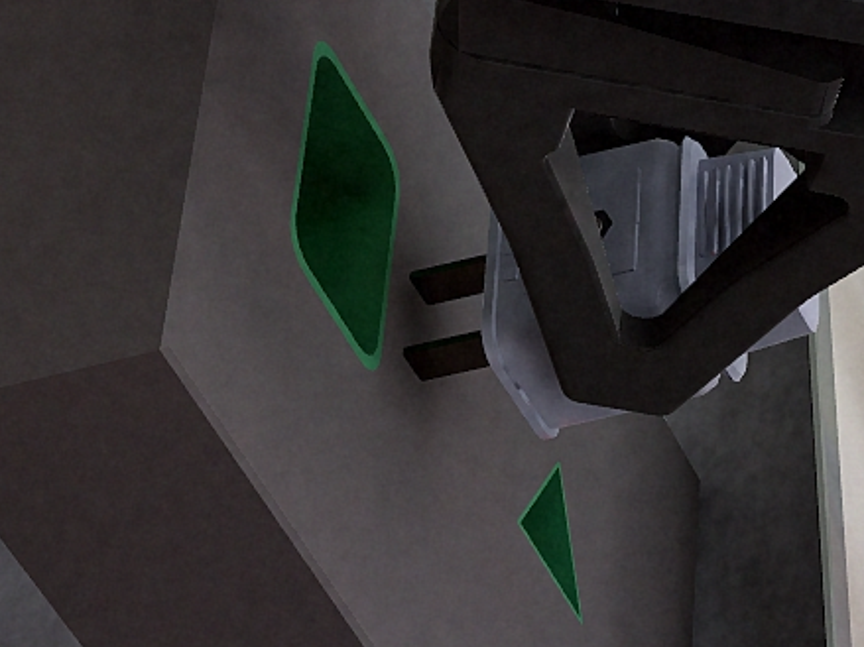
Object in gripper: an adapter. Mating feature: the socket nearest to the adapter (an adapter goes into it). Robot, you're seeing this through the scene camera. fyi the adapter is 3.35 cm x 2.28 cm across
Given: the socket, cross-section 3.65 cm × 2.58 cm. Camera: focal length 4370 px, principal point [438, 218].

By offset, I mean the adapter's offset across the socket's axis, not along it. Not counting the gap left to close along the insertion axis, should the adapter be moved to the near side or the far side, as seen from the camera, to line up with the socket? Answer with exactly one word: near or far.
near

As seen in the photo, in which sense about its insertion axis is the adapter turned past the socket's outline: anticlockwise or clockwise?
anticlockwise

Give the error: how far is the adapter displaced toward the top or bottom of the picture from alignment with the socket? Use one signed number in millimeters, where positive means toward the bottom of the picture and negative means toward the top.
+17.8 mm

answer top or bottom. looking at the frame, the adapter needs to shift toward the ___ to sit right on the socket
top
